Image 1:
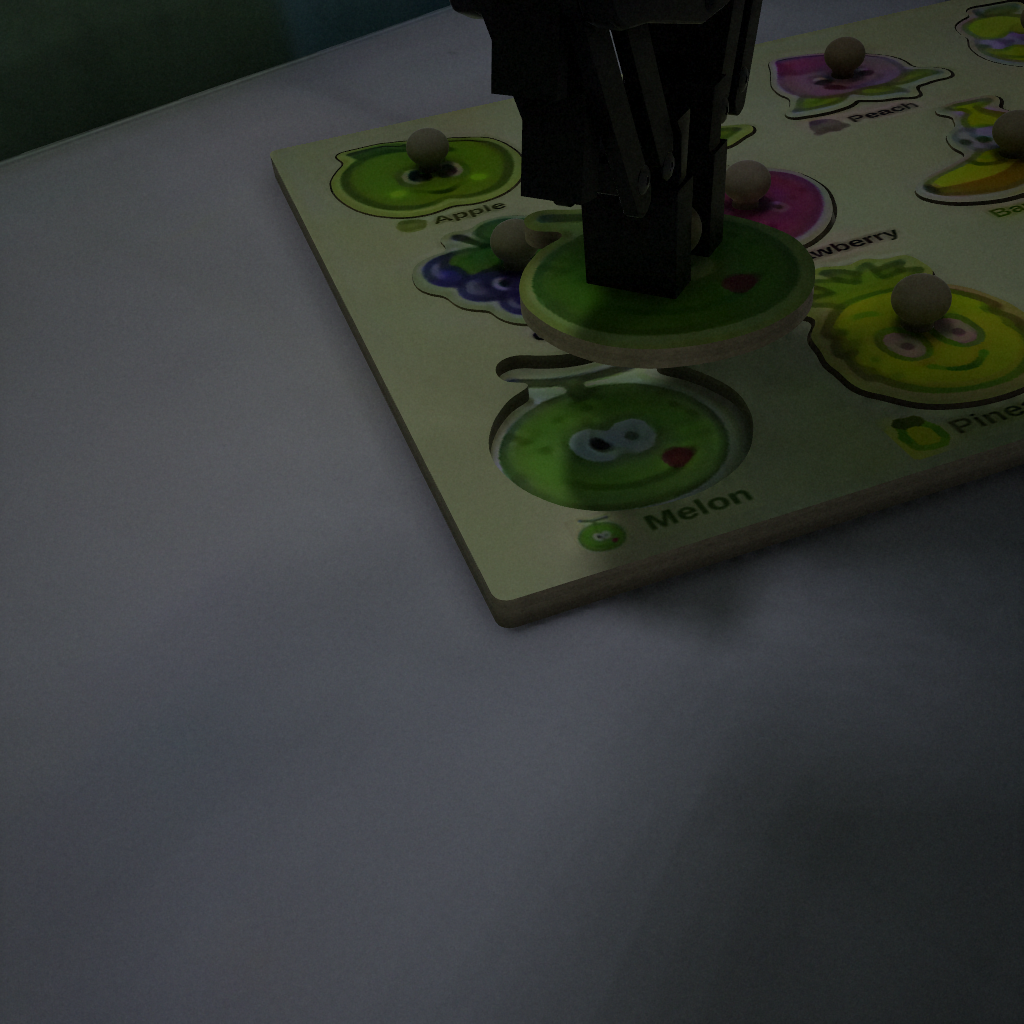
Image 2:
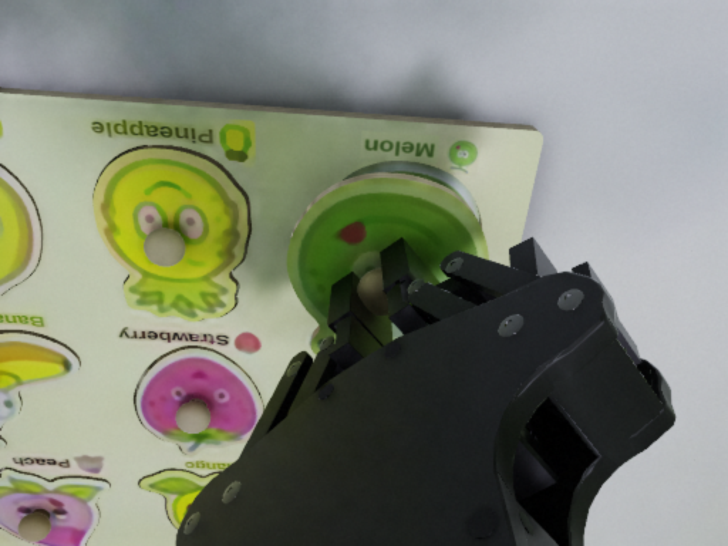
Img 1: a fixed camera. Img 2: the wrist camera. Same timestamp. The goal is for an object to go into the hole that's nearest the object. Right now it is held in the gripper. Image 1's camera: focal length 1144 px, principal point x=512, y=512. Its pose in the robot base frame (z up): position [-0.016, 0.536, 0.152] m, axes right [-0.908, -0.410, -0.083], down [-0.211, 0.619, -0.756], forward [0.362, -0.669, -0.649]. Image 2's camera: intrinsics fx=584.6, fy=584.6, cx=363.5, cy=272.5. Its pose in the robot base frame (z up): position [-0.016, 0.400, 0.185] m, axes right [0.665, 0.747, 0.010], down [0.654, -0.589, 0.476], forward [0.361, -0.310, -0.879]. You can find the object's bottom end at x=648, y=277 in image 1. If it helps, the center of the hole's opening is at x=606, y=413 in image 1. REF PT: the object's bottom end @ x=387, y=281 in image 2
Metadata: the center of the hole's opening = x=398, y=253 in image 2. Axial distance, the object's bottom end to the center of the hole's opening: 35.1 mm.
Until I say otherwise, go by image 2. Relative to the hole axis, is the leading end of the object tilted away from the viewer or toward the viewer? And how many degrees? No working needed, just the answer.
toward, 1°
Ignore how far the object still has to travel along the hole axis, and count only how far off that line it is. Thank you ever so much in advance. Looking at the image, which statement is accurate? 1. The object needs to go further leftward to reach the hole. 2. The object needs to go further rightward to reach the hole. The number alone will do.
2
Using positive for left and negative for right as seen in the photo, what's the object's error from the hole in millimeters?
+4 mm
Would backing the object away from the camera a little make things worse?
No
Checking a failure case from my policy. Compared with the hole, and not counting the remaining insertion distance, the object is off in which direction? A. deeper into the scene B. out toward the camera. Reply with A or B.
B
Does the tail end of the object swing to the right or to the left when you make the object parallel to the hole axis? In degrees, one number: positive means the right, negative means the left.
0
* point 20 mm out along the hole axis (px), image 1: x=604, y=333
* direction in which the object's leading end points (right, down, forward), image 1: [0.08, 0.76, 0.64]
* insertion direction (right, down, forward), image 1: [0.08, 0.76, 0.65]
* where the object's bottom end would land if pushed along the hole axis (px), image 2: x=382, y=229
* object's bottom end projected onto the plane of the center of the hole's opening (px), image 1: x=649, y=426
